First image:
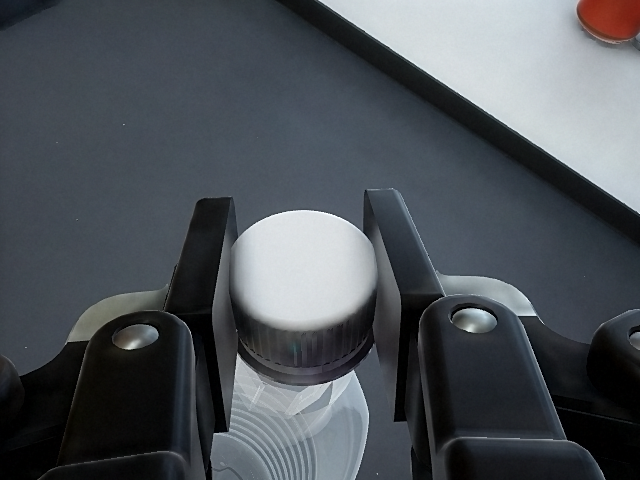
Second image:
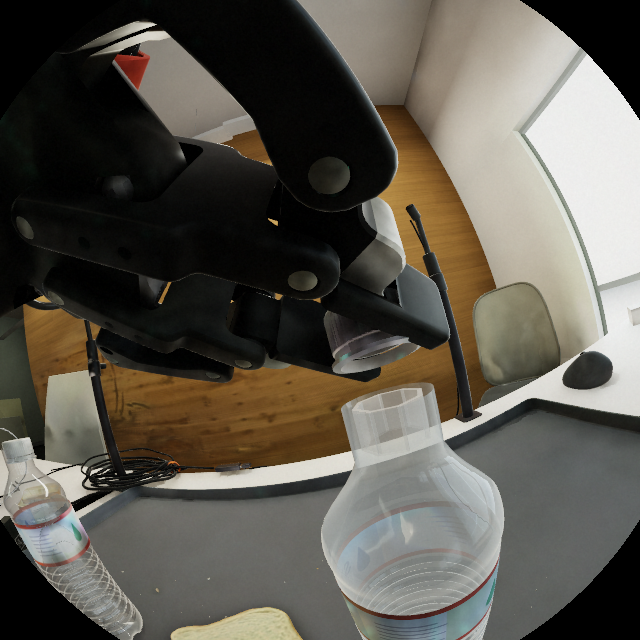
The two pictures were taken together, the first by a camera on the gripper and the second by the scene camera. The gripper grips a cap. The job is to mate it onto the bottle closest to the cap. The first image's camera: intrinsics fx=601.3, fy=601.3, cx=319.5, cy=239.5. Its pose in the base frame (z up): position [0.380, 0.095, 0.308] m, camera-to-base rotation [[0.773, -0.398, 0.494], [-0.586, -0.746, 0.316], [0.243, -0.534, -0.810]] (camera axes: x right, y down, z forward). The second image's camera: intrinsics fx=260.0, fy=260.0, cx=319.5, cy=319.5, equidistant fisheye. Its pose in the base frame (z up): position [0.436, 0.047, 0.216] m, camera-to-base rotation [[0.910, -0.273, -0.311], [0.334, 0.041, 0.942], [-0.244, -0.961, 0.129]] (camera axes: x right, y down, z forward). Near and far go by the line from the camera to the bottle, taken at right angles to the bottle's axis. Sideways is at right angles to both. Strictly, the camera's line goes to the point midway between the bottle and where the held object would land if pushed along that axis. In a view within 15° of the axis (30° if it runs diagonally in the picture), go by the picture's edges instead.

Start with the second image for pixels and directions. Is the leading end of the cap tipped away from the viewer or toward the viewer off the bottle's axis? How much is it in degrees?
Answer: Toward, 16°

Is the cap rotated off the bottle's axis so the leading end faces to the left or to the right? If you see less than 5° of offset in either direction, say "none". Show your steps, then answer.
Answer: Leading end at [380, 359]
10 mm back along its center line: [369, 327]
If it were straight, that would be at [371, 325]
The difference has a component of 2.0 px to the left
At about 3.43 px/mm, that's 2.0 / 3.43 = 0.6 mm
Its tail end leans asin(0.6 / 10) = 3° that way, so its leading end points to the right
=> none

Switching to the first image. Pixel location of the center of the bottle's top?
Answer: [289, 346]

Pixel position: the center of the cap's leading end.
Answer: [304, 319]

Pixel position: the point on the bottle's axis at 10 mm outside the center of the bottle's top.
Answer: [300, 325]

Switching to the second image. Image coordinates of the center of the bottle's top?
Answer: [387, 399]

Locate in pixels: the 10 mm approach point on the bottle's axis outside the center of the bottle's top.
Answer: [379, 366]

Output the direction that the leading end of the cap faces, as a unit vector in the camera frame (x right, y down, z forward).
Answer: [0.23, 0.88, -0.40]

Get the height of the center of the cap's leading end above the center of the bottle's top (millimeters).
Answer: 11.8 mm

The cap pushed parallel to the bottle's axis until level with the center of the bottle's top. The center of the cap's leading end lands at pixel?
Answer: [389, 398]

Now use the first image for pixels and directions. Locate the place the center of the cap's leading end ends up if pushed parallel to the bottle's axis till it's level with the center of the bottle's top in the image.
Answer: [290, 345]
